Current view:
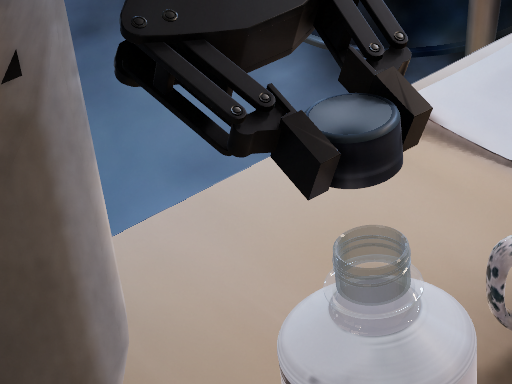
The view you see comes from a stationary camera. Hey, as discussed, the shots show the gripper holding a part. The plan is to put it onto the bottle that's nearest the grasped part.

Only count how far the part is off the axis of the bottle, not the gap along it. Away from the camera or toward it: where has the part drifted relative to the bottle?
Away from it

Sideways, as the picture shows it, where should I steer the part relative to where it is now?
Further right

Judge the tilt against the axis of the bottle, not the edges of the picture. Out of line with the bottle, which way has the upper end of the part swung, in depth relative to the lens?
Away from the lens
